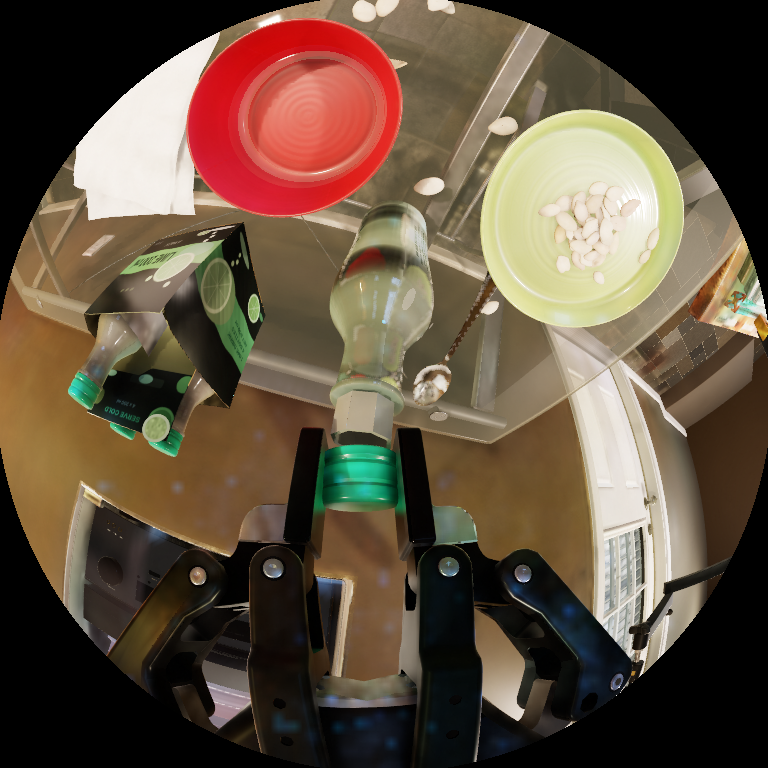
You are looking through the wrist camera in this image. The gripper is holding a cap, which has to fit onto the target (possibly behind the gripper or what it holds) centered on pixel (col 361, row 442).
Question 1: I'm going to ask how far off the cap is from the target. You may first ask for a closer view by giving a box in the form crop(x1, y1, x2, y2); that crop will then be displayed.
crop(290, 400, 420, 530)
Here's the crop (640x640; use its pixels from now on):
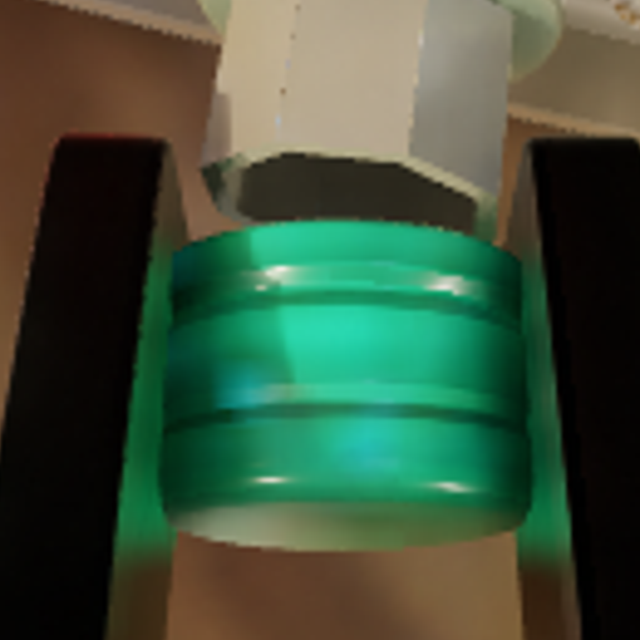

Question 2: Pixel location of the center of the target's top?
[351, 207]

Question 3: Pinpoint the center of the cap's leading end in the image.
[343, 285]

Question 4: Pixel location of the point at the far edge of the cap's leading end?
[336, 339]

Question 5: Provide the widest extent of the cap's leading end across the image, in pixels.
379

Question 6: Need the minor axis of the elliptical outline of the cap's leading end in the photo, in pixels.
123

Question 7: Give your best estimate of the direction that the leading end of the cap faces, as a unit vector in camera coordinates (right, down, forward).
[-0.04, -0.82, 0.57]

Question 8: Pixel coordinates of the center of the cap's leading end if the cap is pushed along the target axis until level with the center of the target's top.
[350, 234]

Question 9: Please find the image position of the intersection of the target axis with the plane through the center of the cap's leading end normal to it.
[343, 260]

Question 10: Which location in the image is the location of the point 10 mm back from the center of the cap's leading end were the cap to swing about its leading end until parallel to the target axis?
[324, 428]

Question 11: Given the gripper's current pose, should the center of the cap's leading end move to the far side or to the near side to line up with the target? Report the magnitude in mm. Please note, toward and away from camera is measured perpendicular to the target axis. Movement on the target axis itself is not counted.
5 mm to the near side

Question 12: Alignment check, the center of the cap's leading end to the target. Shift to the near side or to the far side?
Near side

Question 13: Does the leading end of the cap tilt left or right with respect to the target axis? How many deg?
7° left

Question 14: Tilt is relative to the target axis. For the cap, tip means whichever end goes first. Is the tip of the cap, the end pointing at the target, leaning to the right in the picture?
No

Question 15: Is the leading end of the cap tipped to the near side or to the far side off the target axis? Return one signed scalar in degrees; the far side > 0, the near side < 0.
1
